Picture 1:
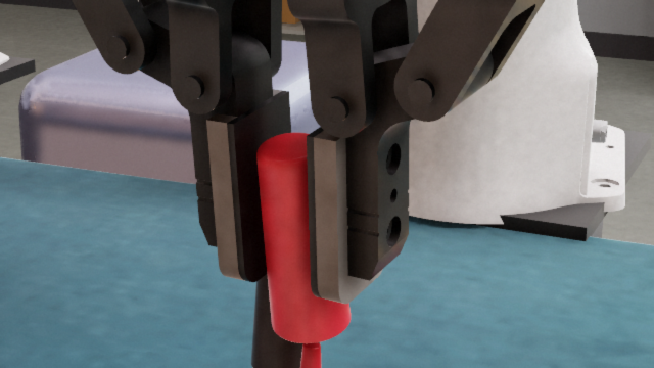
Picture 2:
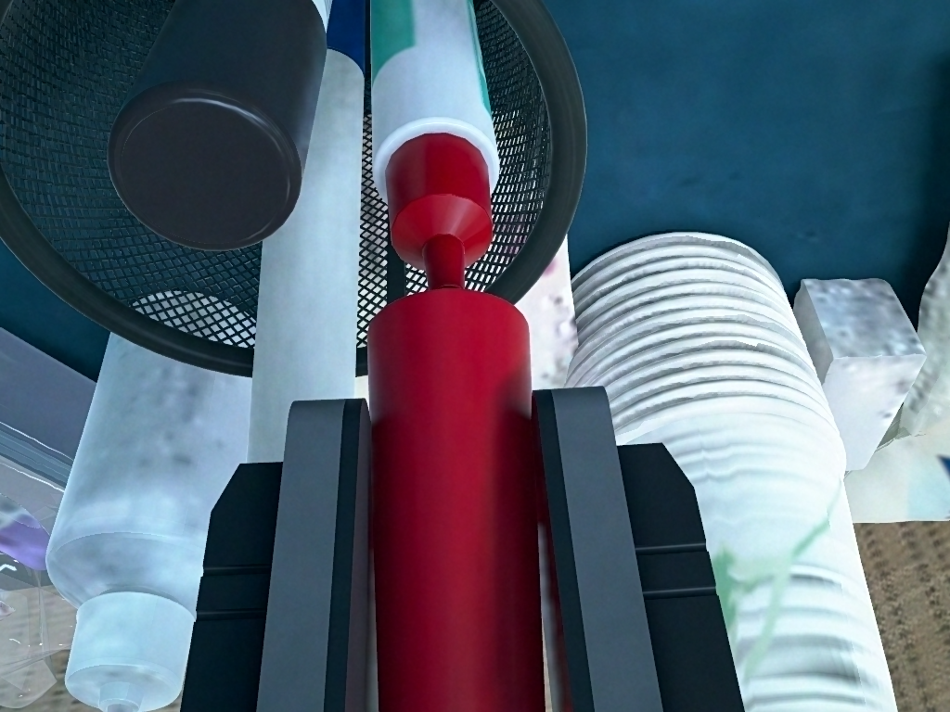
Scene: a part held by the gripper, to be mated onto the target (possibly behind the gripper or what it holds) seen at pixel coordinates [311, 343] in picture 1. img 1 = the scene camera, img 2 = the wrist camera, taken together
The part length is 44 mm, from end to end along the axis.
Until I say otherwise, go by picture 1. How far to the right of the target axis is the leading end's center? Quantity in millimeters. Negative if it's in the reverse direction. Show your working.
Leading end at [311, 320], target at [311, 343]
Gap along the axis ≈ 5.7 mm
Pushed straight on, it lands at [311, 344]
Its miss has a component of 0.4 px to the left
Scale that way ≈ 4.5 px/mm
Offset = 0.4 / 4.5 = 0.1 mm
Final answer: -0.1
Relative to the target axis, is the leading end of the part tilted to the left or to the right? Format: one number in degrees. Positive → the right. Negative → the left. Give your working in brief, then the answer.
Leading end at [311, 320]
30 mm back along its center line: [297, 203]
If it were straight, that would be at [312, 192]
The difference has a component of 15.1 px to the left
At about 4.71 px/mm, that's 15.1 / 4.71 = 3.2 mm
Its rear end leans asin(3.2 / 30) = 6° that way, so its leading end points to the right
Final answer: 6
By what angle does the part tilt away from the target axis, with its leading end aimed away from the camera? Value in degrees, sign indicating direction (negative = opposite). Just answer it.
10
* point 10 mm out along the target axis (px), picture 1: [312, 302]
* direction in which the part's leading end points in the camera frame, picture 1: [0.09, 0.87, 0.48]
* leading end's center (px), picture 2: [448, 334]
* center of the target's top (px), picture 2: [447, 297]
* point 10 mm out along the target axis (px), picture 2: [449, 362]
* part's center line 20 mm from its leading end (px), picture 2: [454, 505]
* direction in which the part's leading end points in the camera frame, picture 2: [-0.04, -0.85, 0.52]
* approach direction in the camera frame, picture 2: [-0.04, -0.73, 0.69]
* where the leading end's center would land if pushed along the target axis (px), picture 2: [447, 298]
